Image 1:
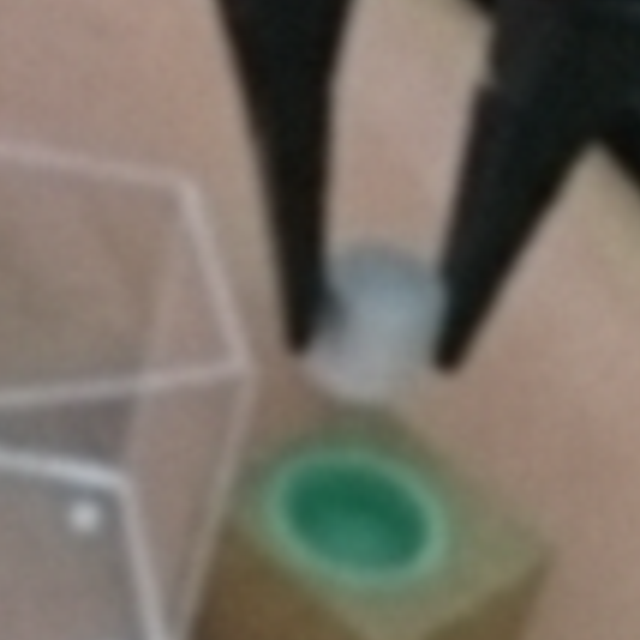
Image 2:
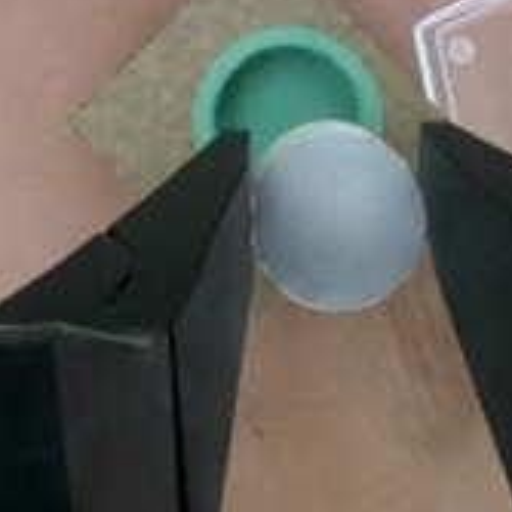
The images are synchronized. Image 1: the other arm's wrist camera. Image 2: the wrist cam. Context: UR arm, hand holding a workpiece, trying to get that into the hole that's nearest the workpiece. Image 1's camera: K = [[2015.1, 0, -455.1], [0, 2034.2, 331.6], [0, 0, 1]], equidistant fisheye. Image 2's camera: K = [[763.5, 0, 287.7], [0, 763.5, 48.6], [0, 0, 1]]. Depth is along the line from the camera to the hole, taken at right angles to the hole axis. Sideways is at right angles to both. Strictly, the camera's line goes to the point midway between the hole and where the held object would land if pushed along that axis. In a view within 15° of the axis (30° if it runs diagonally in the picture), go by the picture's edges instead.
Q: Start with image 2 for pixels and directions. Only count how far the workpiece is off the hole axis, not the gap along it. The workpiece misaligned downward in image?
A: Yes
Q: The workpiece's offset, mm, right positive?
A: 5.3 mm
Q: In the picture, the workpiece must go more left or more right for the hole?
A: More left
